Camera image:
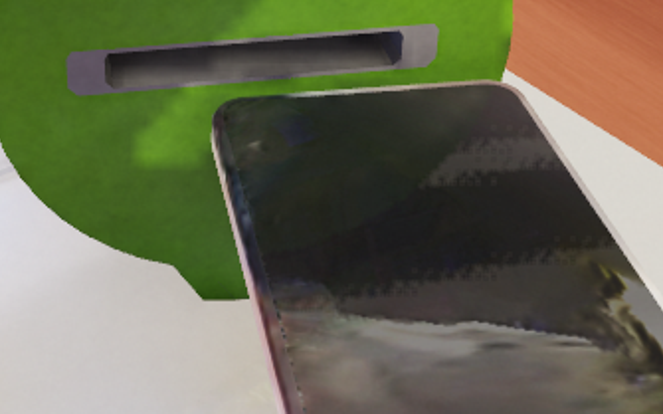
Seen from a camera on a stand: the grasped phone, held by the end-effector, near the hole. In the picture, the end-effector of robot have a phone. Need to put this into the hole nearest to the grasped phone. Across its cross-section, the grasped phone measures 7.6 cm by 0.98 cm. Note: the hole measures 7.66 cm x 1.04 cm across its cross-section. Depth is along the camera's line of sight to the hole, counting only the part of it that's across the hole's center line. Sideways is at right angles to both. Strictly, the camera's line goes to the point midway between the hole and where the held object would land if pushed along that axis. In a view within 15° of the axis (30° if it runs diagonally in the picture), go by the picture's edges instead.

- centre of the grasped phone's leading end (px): (361, 102)
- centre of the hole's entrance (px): (256, 59)
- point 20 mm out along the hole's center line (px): (272, 103)
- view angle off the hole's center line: 34°
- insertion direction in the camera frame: [-0.16, -0.44, 0.89]
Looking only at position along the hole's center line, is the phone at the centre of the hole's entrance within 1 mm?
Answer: no
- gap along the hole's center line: 20 mm
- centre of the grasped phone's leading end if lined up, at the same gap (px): (272, 104)
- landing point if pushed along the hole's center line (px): (341, 58)
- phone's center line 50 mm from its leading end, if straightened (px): (426, 237)
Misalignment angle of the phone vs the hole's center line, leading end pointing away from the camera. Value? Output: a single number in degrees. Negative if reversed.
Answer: 1
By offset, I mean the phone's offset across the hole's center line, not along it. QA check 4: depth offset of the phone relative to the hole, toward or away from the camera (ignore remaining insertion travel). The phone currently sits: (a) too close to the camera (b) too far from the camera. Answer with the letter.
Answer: b
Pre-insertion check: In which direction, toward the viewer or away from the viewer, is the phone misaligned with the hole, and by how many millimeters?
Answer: Away from the viewer, 10 mm
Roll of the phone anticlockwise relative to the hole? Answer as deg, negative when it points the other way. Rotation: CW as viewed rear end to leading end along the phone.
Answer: -1
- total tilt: 1°
